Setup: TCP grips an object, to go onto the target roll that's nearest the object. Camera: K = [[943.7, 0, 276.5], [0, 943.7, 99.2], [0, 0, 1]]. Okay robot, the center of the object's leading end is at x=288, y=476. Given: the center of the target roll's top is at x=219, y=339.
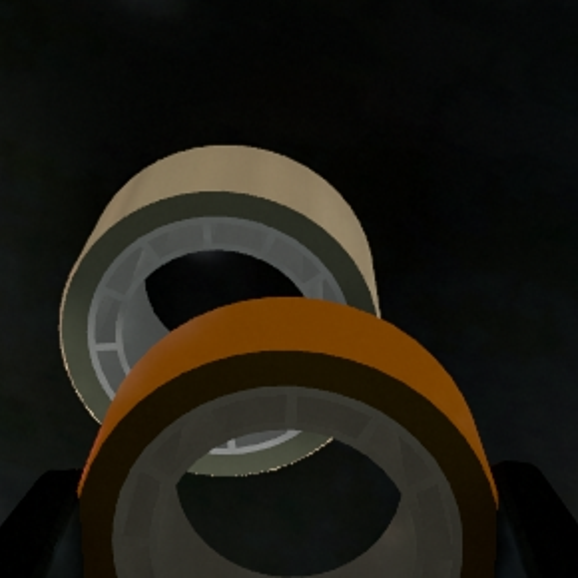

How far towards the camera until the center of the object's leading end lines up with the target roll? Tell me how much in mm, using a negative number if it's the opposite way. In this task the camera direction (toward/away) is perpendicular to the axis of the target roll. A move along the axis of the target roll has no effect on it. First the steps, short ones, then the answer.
Leading end at x=288, y=476, target roll at x=219, y=339
Gap along the axis ≈ 19.6 mm
Pushed straight on, it lands at x=291, y=378
Its miss has a component of 30.9 px away from the camera
Scale that way ≈ 6.82 px/mm
Offset = 30.9 / 6.82 = 4.5 mm
Answer: 4.5

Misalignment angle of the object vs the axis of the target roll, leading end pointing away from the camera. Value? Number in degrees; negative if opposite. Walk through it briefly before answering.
If it were straight, the object would be seen about 37° from end-on
It's seen about 33° from end-on
Its back end leans 37 - 33 = 4° towards the camera, so its leading end points away from the camera
Answer: 4

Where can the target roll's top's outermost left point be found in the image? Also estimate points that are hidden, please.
x=57, y=323

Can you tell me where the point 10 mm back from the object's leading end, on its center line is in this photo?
x=287, y=533

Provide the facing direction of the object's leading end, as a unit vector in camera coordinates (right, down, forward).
[0.03, -0.19, 0.98]

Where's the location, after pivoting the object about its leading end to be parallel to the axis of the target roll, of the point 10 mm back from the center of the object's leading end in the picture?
x=286, y=540
